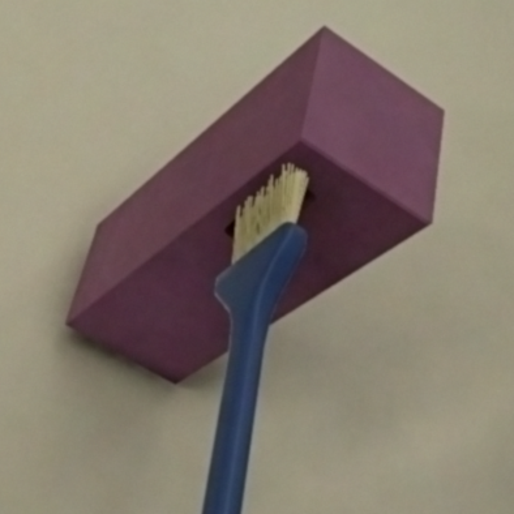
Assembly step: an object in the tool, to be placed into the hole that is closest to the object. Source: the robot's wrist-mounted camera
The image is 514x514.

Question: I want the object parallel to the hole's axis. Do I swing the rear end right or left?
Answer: left

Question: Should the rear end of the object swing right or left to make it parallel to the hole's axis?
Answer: left

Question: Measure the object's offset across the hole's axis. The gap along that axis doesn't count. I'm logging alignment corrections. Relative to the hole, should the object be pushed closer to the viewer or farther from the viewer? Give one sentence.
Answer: It should be pushed farther from the viewer.

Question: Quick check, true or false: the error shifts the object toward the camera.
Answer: True

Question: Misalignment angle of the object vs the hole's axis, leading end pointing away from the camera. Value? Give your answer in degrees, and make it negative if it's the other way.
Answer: 7

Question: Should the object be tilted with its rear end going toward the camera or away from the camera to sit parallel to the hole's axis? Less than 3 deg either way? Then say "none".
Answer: away

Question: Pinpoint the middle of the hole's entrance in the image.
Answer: [269, 214]

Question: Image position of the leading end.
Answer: [270, 192]

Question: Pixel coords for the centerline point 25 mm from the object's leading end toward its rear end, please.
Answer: [255, 289]

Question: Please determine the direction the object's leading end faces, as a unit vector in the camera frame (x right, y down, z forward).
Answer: [0.16, -0.71, 0.69]

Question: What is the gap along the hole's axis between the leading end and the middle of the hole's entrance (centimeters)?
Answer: 0.77

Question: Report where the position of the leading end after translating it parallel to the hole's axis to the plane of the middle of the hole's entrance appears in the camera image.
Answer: [277, 163]

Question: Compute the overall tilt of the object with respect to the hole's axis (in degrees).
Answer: 7
